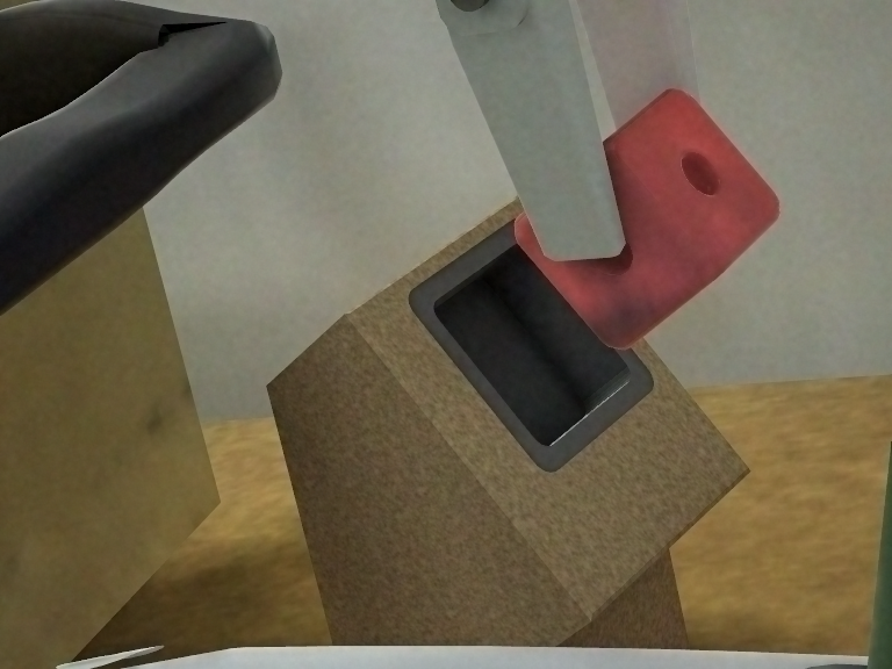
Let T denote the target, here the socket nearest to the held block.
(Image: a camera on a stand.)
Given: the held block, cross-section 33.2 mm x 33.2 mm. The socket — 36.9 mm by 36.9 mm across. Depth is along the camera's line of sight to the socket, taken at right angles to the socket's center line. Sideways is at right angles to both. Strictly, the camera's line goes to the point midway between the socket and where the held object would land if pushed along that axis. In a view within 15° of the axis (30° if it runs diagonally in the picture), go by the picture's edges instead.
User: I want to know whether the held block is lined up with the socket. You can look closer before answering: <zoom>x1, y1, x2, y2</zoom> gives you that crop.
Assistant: <zoom>260, 80, 790, 610</zoom>
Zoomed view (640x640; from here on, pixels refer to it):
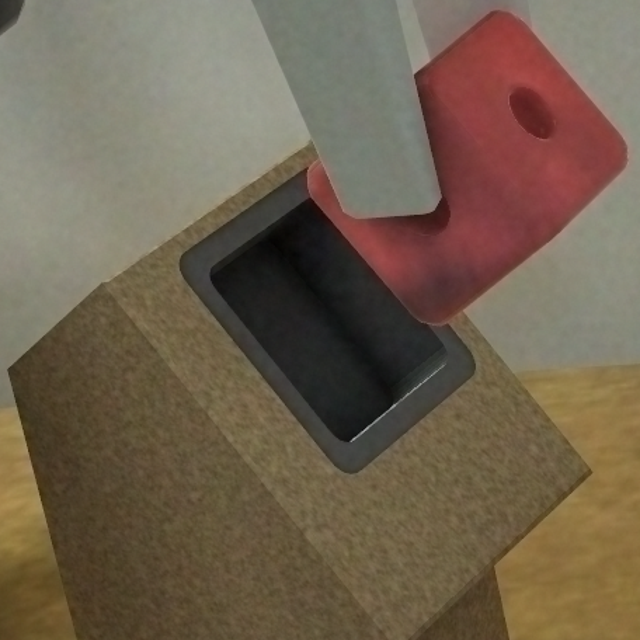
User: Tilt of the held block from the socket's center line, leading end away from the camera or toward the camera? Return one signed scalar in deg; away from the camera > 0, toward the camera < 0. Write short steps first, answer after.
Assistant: If it were straight, the held block would be seen about 52° from end-on
It's seen about 53° from end-on
Its back end leans 53 - 52 = 1° away from the camera, so its leading end points toward the camera
Answer: -1
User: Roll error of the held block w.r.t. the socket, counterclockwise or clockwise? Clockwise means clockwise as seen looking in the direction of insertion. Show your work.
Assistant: Across its leading end, its midline runs from (339, 145) to (469, 296)
Matched to the socket, that would run from (341, 143) to (466, 298)
So it's rolled about 3° counterclockwise
Answer: Counterclockwise
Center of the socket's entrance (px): (331, 316)
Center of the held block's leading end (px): (404, 221)
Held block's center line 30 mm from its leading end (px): (521, 122)
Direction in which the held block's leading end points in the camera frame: [-0.58, 0.50, 0.65]
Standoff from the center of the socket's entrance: 25.7 mm
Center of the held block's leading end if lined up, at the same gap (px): (423, 239)
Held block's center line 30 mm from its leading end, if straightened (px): (518, 124)
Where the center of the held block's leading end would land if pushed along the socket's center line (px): (312, 298)
